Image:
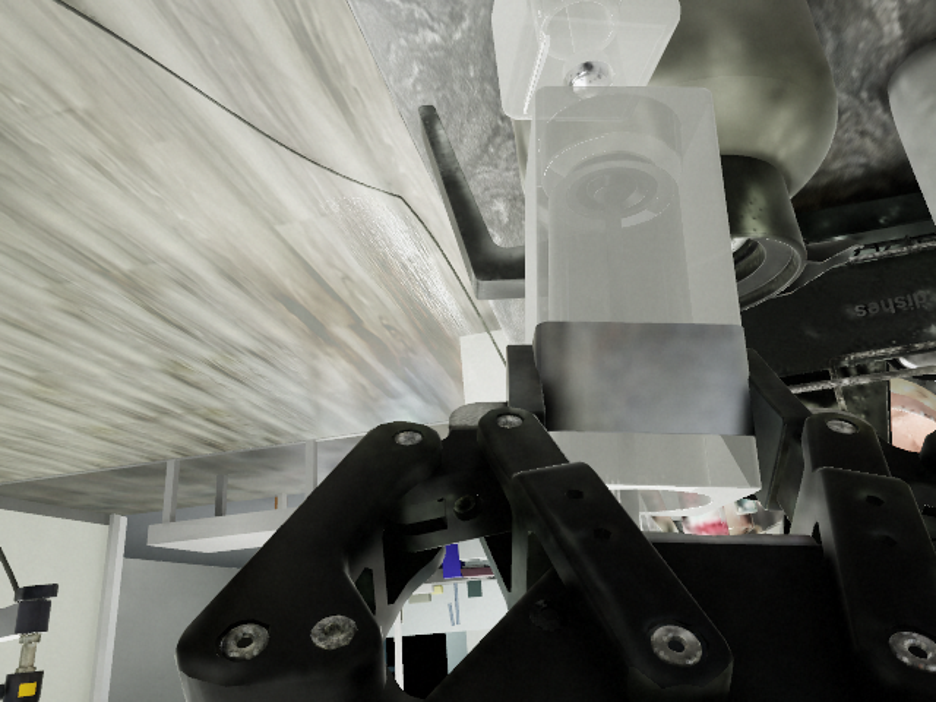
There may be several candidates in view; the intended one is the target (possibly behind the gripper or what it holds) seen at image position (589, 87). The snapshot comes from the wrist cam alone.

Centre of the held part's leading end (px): (608, 142)
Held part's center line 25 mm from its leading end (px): (613, 215)
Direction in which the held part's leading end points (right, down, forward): [0.03, -0.93, 0.36]
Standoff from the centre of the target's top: 25.1 mm
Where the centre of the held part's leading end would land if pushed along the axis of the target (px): (596, 76)

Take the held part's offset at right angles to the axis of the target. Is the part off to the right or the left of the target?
It's off to the right.

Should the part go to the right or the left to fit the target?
It should go to the left.

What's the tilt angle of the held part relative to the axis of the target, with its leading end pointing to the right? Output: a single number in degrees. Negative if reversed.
6

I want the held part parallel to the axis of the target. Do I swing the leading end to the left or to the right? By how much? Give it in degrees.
6° left

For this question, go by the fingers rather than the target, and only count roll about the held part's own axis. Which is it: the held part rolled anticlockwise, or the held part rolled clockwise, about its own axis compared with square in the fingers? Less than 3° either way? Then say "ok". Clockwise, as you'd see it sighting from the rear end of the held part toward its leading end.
ok

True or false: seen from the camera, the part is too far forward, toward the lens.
True
